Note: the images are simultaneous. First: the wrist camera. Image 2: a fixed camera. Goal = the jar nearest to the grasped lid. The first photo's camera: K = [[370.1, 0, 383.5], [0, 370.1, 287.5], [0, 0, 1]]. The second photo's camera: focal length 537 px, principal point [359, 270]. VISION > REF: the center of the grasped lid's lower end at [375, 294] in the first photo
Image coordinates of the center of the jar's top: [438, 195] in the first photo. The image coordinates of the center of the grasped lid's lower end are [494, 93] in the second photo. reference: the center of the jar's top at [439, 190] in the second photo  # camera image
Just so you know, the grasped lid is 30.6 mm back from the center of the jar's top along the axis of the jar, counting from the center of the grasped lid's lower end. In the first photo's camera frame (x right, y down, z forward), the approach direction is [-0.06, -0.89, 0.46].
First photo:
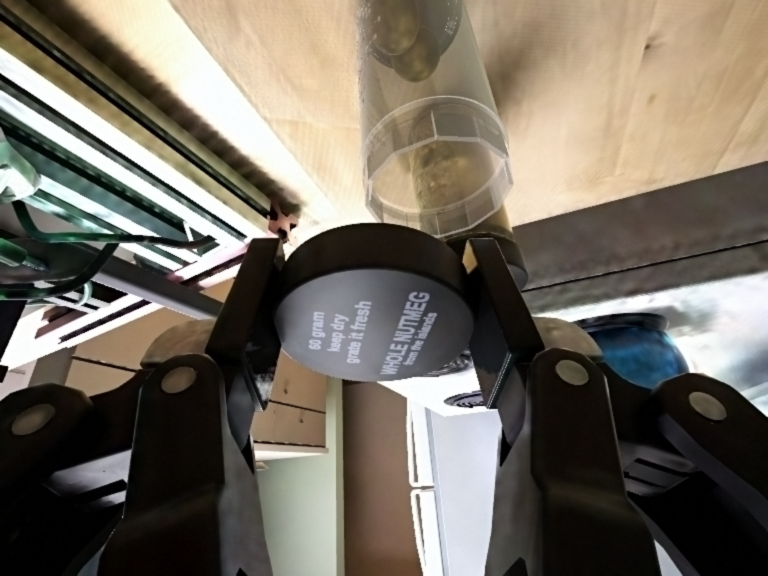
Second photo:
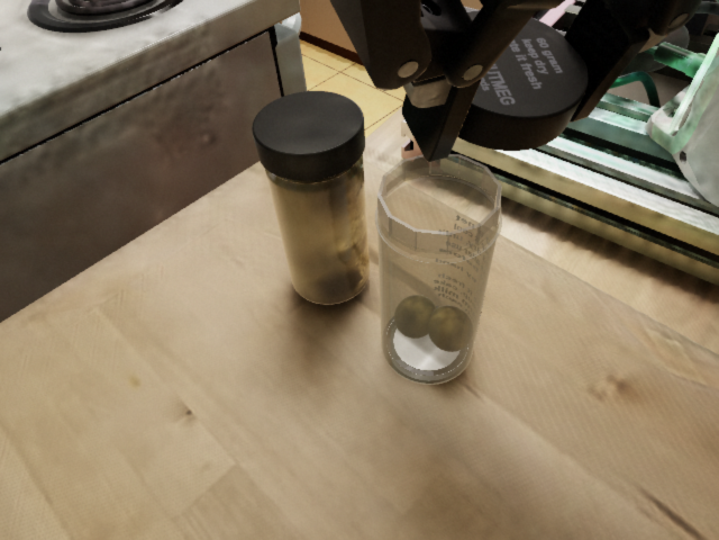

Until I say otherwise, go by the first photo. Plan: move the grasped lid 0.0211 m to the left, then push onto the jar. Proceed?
No. That move goes the wrong way. Tilt the grasped lid's tail end 13 degrees further from the camera, pivoting on its leading end. Move the grasped lid 0.0211 m to the right. Then guide it straight on.
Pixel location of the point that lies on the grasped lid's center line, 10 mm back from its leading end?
[374, 325]
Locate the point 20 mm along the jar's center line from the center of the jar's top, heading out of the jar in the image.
[448, 251]
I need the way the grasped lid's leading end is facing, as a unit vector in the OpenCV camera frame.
[-0.01, -0.76, 0.65]
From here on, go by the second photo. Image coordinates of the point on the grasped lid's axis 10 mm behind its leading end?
[503, 68]
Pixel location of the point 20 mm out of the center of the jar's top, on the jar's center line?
[442, 144]
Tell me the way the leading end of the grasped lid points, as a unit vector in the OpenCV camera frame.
[-0.08, 0.50, 0.86]
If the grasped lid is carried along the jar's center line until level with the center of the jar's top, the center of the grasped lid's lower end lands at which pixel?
[483, 167]
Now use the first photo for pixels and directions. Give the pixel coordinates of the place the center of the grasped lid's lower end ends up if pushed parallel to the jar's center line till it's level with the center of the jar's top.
[369, 205]
